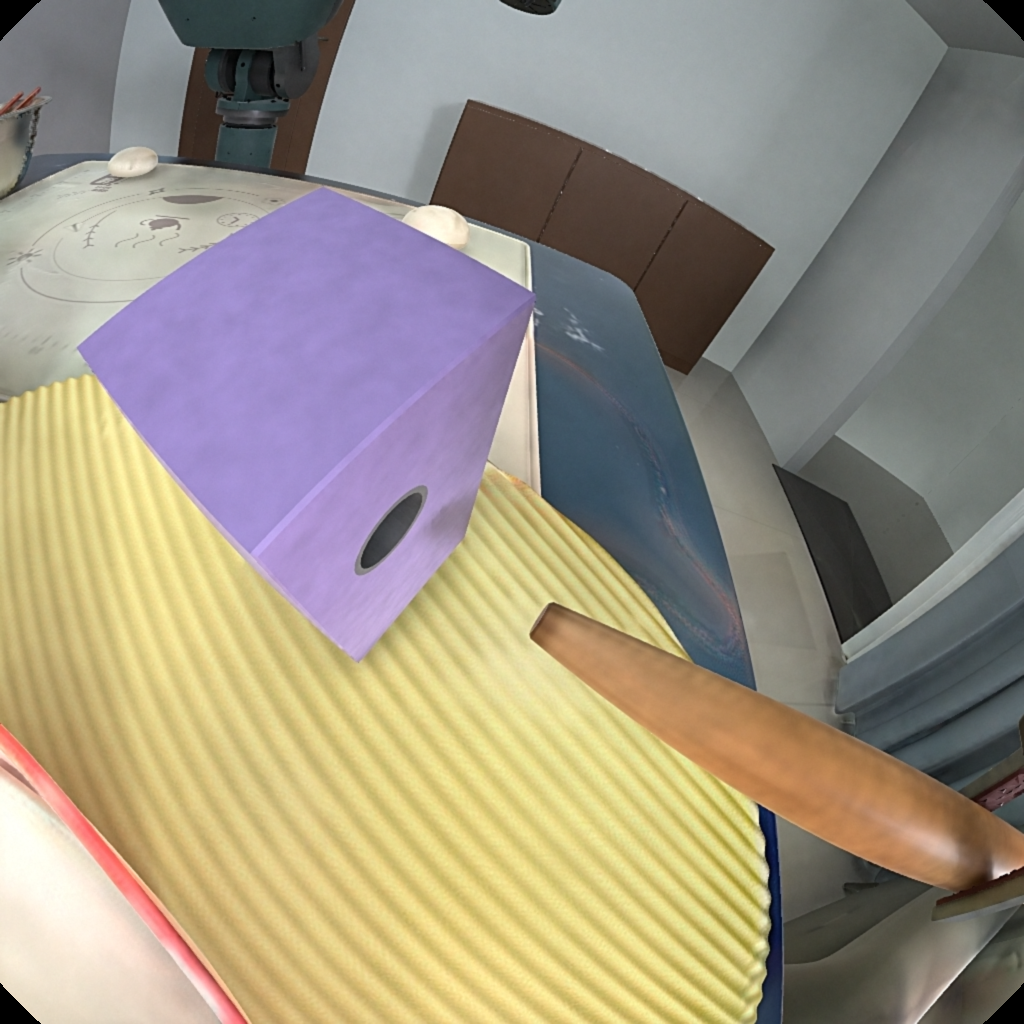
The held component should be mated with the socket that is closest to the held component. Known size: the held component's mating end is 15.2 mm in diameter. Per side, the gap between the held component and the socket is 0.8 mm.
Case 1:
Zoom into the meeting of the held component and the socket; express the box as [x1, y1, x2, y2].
[240, 370, 780, 910]
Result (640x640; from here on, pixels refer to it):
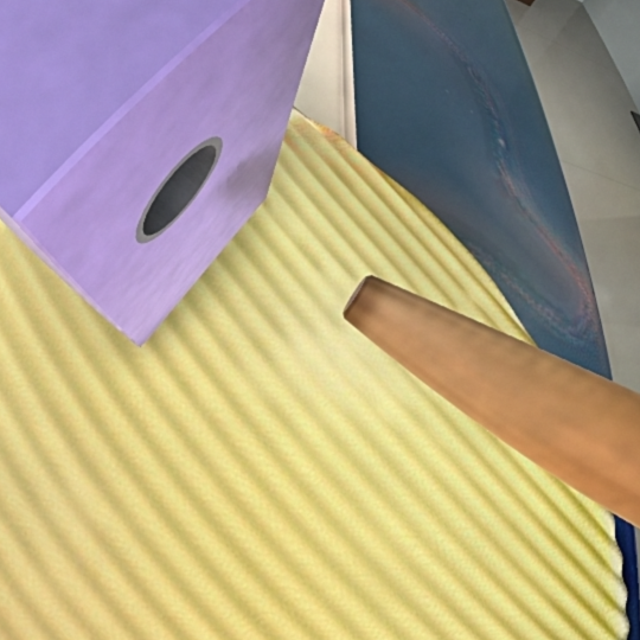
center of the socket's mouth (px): [180, 191]
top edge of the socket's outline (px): [215, 146]
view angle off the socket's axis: 74°
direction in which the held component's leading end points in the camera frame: [-0.84, -0.53, 0.07]
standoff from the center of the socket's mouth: 30 mm
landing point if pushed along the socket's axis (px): [202, 179]
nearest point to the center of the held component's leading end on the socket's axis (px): [342, 315]
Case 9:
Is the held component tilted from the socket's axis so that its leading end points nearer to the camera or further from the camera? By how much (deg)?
1° nearer
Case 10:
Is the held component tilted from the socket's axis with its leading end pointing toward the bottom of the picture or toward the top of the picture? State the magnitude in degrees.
4° down
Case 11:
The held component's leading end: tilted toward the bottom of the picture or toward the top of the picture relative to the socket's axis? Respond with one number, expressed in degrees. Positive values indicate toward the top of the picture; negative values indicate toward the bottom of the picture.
-4
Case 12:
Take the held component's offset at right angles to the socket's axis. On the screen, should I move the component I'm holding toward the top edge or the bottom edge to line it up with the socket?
bottom
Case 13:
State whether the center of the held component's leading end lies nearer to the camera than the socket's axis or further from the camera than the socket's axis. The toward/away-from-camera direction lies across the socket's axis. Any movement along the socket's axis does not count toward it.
further
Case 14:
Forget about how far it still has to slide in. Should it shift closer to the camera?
Yes
